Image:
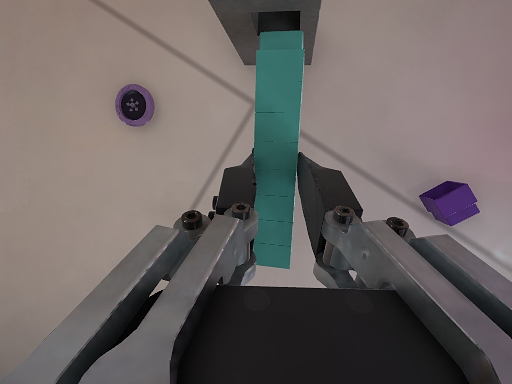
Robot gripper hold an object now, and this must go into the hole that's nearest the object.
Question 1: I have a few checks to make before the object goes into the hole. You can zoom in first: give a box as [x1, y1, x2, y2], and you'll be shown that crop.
[100, 0, 380, 280]
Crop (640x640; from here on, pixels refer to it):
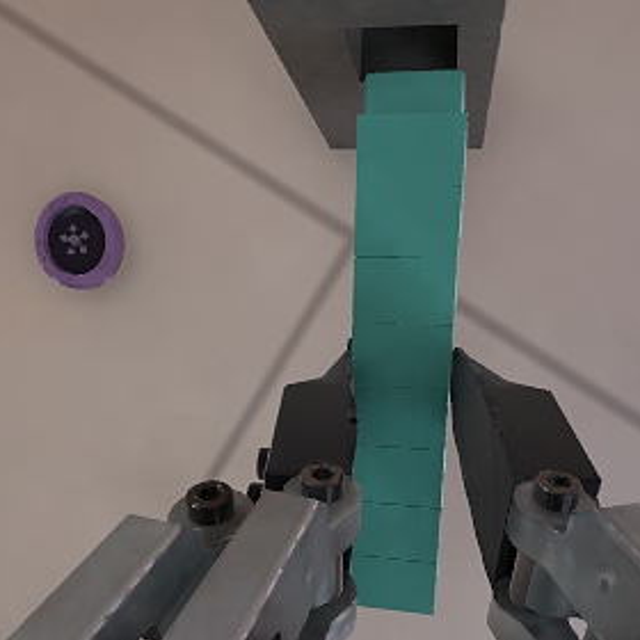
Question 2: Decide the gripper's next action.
Tilt the object's rear end 5 degrees nearer to the camera, pivoting on its leading end. Shift the object 3.3 mm to the left and 8.9 mm further from the camera. Then push it straight in.
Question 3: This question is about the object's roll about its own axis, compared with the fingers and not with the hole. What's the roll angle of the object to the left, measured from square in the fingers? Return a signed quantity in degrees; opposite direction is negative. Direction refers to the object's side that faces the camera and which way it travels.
+10
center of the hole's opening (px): (403, 56)
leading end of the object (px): (418, 88)
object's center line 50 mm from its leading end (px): (405, 338)
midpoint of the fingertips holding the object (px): (400, 353)
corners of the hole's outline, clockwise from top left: (342, 28), (458, 24), (456, 80), (359, 82)
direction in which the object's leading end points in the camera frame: [0.03, -0.97, -0.24]
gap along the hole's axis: 10.1 mm
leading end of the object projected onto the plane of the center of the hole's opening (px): (421, 33)
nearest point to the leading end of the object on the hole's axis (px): (401, 106)
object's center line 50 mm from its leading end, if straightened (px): (402, 339)
